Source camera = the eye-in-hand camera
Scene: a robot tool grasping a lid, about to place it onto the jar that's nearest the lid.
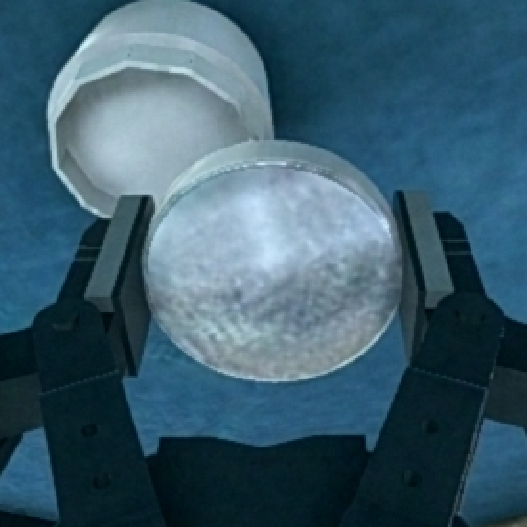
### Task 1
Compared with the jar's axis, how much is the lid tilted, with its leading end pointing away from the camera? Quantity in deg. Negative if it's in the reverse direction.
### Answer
12
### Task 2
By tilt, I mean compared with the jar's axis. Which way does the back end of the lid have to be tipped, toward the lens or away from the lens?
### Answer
Away from the lens
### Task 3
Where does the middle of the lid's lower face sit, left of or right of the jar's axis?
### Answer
right
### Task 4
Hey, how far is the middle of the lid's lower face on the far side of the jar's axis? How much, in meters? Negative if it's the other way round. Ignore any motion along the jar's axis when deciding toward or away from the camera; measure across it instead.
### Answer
0.008
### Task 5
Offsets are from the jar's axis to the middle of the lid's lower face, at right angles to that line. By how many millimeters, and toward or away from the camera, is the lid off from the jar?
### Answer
8 mm away from the camera.
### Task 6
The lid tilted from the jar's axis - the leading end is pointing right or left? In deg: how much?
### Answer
right, 2 deg
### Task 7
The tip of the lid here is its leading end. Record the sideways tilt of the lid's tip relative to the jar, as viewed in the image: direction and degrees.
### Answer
Right, 2°
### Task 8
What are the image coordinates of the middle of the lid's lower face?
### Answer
(274, 254)
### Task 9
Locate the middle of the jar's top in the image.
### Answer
(156, 158)
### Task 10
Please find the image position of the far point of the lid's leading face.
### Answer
(254, 351)
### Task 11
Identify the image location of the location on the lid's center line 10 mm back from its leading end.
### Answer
(272, 278)
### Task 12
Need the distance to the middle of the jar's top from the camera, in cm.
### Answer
16.9 cm
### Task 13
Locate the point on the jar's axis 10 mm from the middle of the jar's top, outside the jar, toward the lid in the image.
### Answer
(149, 184)
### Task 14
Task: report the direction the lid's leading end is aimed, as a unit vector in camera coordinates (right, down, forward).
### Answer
[0.02, -0.50, 0.87]
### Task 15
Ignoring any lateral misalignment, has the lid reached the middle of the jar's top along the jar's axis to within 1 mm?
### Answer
no
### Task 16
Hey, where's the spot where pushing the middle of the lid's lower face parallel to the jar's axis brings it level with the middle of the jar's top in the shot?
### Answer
(276, 204)
